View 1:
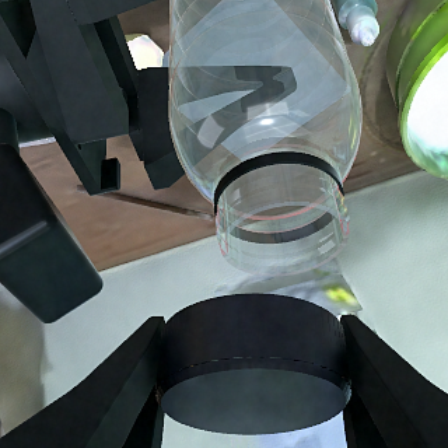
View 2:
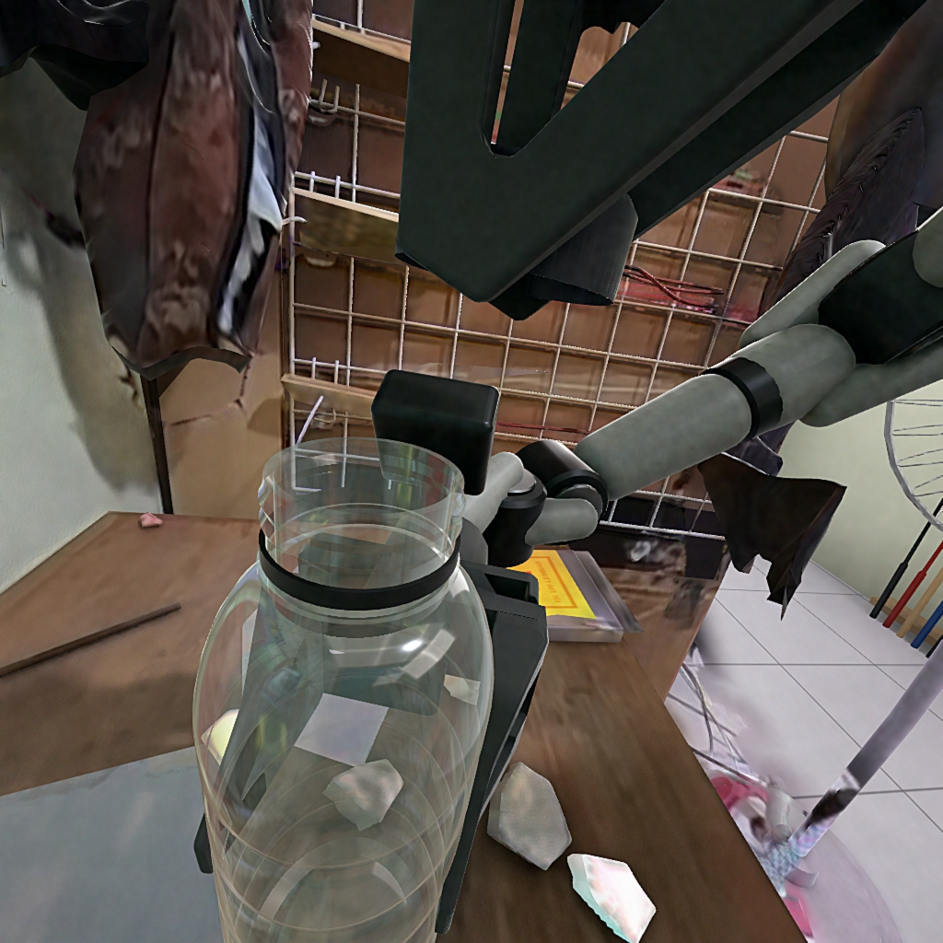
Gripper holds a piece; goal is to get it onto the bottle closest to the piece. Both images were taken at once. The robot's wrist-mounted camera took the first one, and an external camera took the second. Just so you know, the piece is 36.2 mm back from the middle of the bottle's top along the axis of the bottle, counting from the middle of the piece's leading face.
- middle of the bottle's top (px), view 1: x=284, y=242
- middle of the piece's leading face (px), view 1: x=252, y=340
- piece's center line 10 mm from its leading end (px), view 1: x=253, y=386
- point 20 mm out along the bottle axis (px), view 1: x=294, y=306
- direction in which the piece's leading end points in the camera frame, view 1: [-0.01, -0.78, 0.63]
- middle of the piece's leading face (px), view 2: x=503, y=281
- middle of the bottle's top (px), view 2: x=369, y=469
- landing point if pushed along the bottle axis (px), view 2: x=472, y=468
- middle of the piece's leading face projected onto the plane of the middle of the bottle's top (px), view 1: x=239, y=207

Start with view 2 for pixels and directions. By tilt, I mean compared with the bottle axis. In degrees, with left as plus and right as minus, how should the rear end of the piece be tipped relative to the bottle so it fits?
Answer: +3°

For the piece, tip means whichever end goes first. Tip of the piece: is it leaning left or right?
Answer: Left.

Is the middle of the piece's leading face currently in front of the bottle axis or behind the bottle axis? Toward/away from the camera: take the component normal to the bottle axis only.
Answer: behind

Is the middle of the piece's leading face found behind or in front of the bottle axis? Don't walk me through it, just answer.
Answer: behind

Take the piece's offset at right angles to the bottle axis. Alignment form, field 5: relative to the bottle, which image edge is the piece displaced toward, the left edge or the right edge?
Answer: Right edge

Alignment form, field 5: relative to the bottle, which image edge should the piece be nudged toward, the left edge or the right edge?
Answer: Left edge

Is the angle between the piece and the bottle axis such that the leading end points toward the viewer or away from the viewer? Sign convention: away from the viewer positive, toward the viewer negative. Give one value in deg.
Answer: -3

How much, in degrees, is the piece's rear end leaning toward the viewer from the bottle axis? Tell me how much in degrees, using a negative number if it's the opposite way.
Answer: -3

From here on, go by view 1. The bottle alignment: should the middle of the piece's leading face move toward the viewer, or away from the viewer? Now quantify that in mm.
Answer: away, 18 mm
